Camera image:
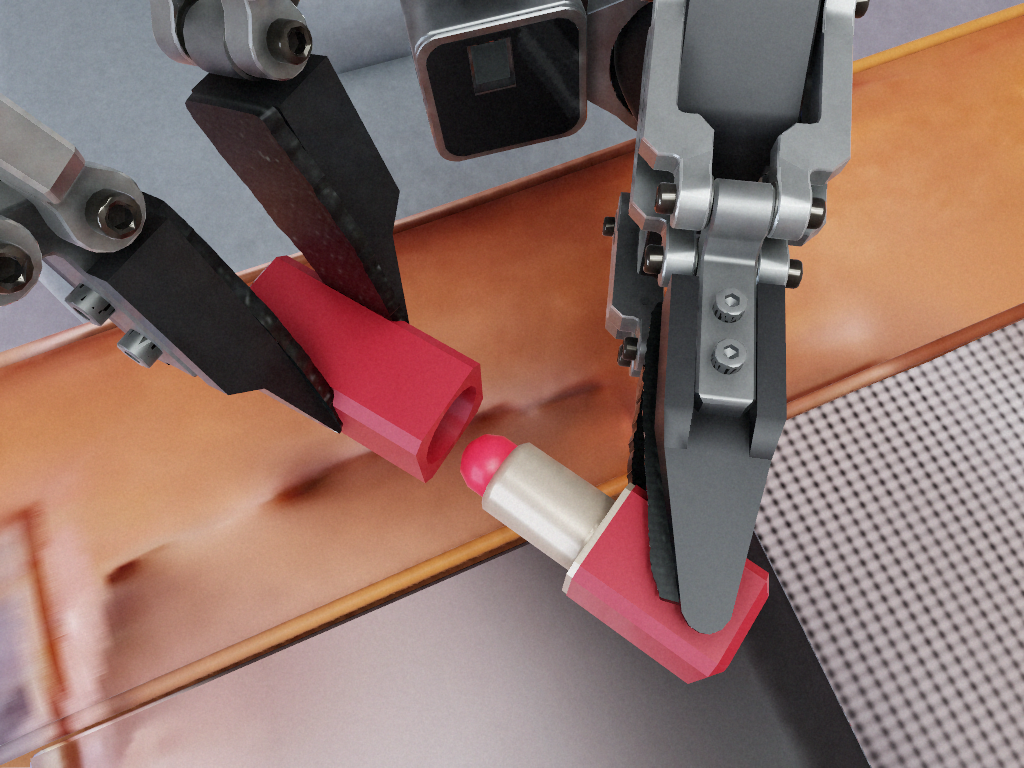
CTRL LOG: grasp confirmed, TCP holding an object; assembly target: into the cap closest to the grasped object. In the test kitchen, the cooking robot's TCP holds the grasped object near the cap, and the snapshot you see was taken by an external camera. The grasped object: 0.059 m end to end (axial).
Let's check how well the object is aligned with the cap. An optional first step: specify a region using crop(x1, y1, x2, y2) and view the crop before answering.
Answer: crop(360, 310, 660, 610)
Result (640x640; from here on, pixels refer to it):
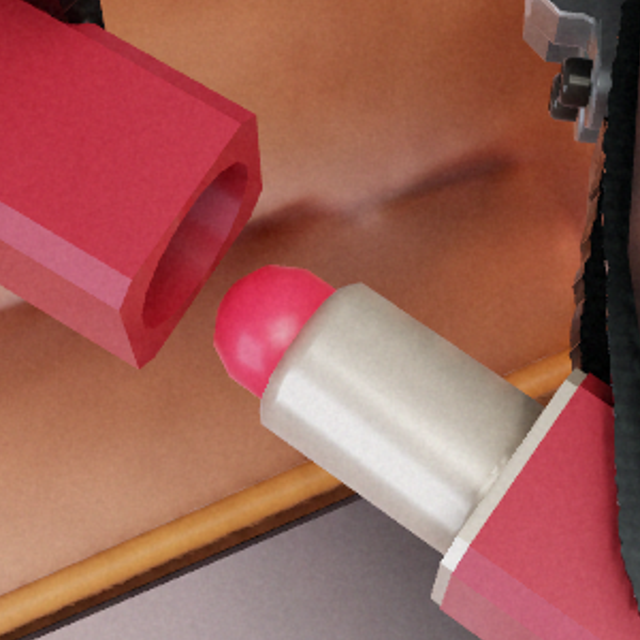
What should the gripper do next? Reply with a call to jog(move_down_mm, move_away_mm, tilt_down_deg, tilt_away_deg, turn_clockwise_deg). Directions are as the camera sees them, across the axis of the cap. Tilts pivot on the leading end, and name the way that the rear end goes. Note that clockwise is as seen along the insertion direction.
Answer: jog(-2.4, -7.3, -4, 2, 0)
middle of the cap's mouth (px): (196, 245)
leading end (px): (230, 296)
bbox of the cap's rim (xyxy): [142, 162, 247, 328]
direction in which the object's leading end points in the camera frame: [-0.81, -0.53, 0.25]
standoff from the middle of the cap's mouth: 3.3 mm
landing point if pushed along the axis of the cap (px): (199, 278)
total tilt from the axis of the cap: 5°
